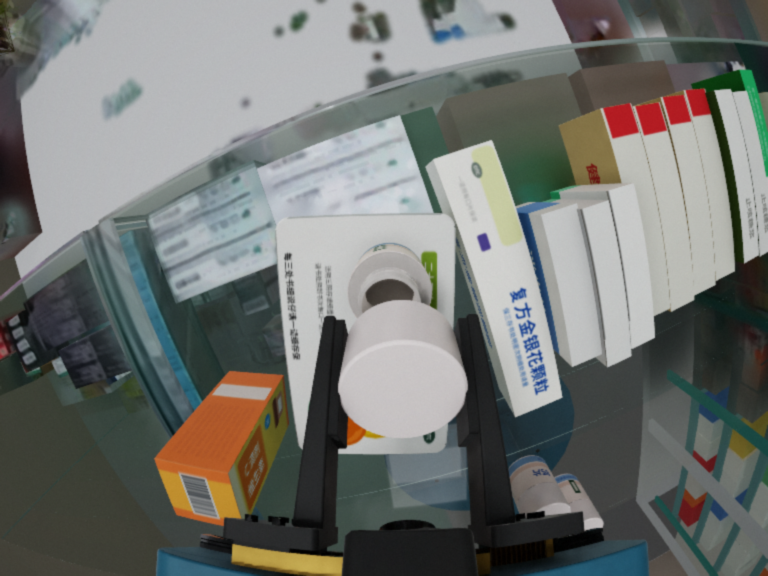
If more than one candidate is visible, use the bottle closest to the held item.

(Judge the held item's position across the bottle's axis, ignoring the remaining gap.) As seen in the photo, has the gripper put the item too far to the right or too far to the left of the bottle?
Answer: It has put it too far to the right.

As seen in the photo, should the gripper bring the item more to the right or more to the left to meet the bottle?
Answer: It should bring it more to the left.

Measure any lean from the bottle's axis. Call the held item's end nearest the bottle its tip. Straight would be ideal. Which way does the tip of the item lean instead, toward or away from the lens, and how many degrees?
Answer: Toward the lens, 11°

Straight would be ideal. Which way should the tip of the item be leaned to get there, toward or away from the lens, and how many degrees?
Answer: Away from the lens, 11°

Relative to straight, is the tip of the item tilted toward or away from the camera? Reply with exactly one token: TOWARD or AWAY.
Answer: TOWARD

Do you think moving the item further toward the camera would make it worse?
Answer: No

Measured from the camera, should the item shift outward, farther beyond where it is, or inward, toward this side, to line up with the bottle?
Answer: Inward

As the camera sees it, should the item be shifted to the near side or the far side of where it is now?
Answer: the near side
